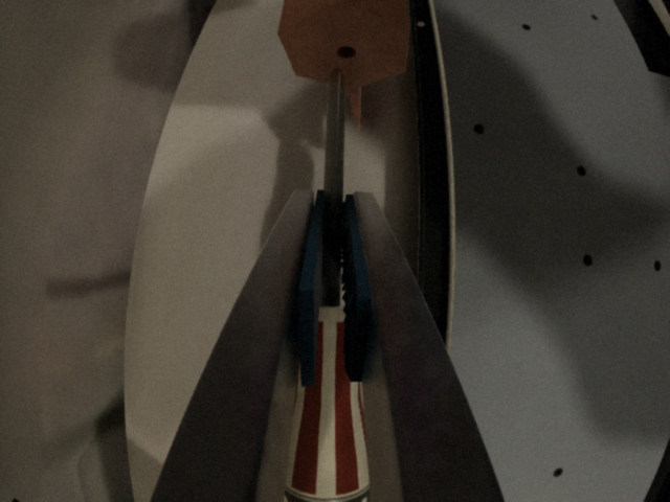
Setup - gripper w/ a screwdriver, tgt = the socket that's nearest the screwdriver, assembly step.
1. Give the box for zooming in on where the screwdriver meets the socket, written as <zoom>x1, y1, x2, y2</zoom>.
<zoom>310, 30, 420, 140</zoom>
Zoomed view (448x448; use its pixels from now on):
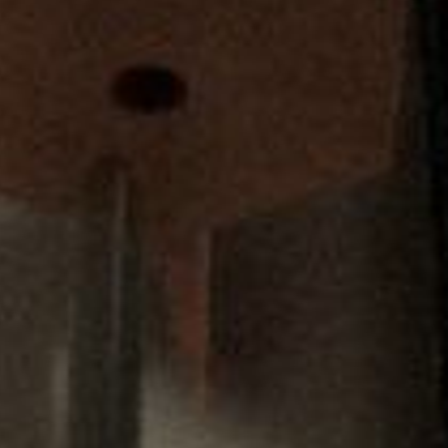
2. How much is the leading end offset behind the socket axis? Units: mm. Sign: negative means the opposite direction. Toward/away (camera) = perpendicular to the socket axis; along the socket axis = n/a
1.9
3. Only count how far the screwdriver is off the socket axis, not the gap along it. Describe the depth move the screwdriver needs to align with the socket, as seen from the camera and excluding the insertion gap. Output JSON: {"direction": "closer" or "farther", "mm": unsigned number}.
{"direction": "closer", "mm": 1.9}
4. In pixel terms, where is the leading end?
(112, 130)
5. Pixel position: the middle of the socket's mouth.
(148, 89)
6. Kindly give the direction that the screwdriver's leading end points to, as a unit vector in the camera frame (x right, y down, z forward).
[0.03, -0.99, 0.10]
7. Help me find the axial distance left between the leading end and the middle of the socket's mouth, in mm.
3.2 mm
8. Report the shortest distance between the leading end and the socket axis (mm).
3.4 mm
